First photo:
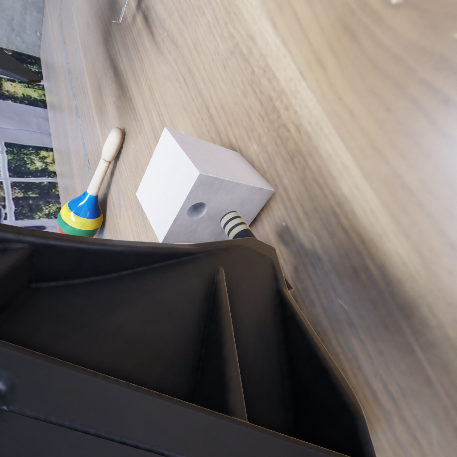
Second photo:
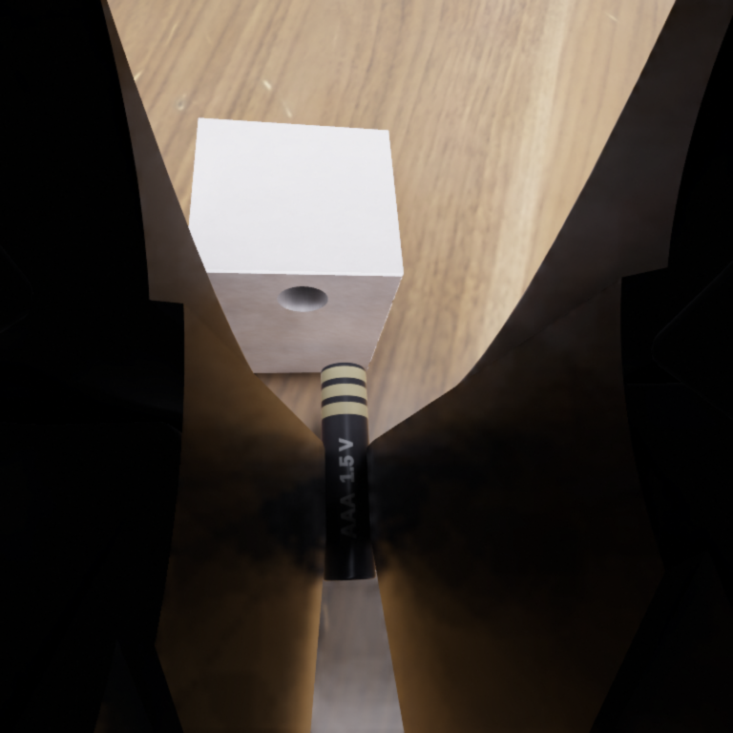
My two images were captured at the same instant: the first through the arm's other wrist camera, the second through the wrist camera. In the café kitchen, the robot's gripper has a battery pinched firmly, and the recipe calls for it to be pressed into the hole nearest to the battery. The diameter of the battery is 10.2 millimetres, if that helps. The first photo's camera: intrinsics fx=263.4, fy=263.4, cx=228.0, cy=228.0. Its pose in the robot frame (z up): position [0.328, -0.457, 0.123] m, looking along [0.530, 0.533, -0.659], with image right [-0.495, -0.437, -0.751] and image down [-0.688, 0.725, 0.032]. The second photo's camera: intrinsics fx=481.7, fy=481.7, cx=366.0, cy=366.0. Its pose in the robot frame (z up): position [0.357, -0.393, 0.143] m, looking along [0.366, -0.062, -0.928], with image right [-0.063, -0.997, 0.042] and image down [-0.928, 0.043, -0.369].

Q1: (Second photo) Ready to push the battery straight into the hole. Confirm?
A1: No. Shift the battery 8.6 mm left and 6.3 mm to the near side. Then push it straight in.
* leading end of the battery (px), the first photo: (228, 217)
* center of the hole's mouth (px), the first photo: (197, 211)
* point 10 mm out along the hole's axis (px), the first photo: (206, 224)
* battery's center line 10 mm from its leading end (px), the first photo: (238, 232)
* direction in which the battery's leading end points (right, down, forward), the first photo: [-0.47, -0.70, 0.54]
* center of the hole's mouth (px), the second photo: (302, 299)
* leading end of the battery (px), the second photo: (343, 366)
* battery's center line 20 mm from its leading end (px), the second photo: (345, 453)
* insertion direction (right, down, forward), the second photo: [-0.06, -0.93, 0.37]
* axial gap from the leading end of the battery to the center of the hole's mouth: 14.0 mm
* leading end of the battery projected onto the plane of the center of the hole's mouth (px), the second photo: (340, 312)
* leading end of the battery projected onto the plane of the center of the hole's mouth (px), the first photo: (214, 198)
